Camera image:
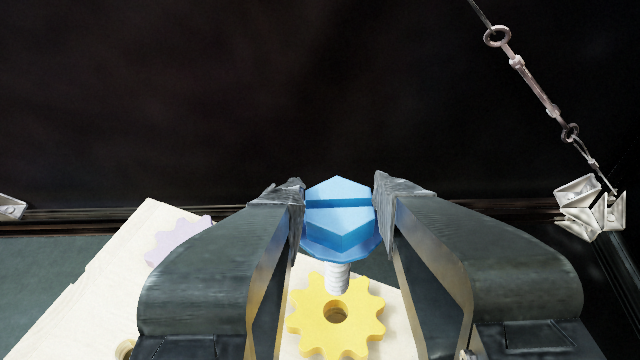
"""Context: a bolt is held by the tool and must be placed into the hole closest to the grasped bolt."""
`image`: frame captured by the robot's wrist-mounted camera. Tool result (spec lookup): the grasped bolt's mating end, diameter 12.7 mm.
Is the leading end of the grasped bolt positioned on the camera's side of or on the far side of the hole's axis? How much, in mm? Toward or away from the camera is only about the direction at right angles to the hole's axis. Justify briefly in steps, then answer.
Lower end at (337,284), hole at (335,311)
Gap along the axis ≈ 37.4 mm
Pushed straight in, it lands at (335,318)
Its miss has a component of 7.7 px towards the camera
Scale that way ≈ 1.82 px/mm
Offset = 7.7 / 1.82 = 4.2 mm
Final answer: 4.2 mm to the camera's side
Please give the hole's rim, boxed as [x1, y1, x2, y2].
[323, 299, 348, 323]
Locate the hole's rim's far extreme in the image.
(336,299)
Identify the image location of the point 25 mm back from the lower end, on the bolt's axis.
(337,255)
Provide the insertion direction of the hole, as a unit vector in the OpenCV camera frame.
[0.01, 0.66, 0.75]
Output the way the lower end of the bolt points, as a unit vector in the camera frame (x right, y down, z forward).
[0.02, 0.67, 0.74]
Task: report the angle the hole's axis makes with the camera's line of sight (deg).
24
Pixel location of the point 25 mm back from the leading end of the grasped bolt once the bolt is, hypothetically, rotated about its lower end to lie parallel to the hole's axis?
(338,255)
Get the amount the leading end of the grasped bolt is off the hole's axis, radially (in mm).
4.2
